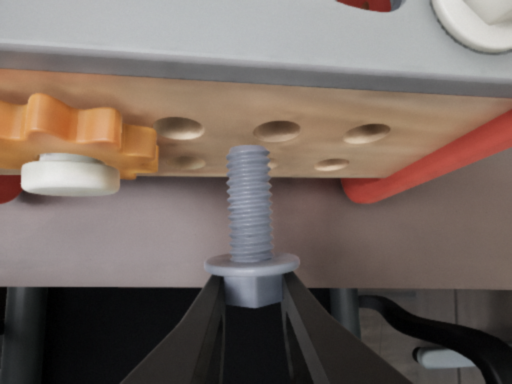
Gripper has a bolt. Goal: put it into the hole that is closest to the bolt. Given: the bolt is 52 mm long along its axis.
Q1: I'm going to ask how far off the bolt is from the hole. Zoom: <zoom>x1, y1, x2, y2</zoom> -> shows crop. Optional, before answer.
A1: <zoom>110, 60, 400, 350</zoom>
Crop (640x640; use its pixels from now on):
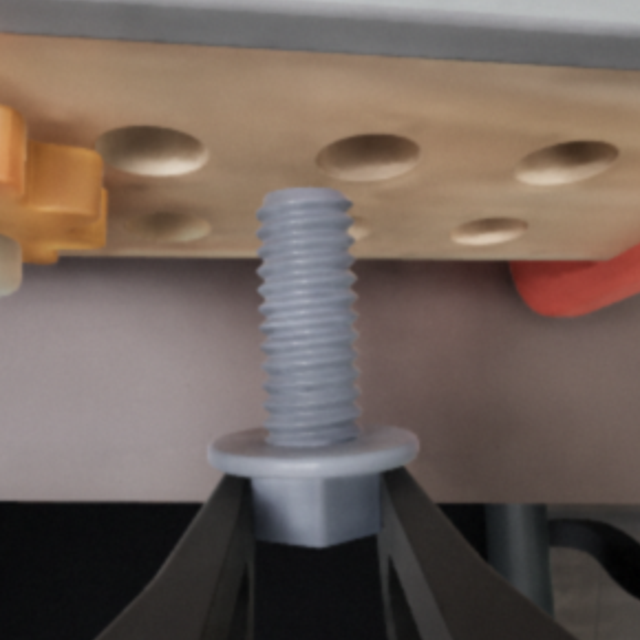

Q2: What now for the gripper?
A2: Swing the bolt's back end 12° to the near side, pivoting on its leading end. Shift the bolt 10.3 mm right and 2.3 mm to the far side. Then guide it straight in.
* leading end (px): [307, 195]
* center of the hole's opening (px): [368, 158]
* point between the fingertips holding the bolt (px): [314, 488]
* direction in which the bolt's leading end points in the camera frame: [-0.04, -1.00, 0.05]
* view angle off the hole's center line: 64°
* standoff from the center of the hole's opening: 6.9 mm
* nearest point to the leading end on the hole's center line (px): [370, 197]
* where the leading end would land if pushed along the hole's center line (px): [305, 156]
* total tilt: 12°
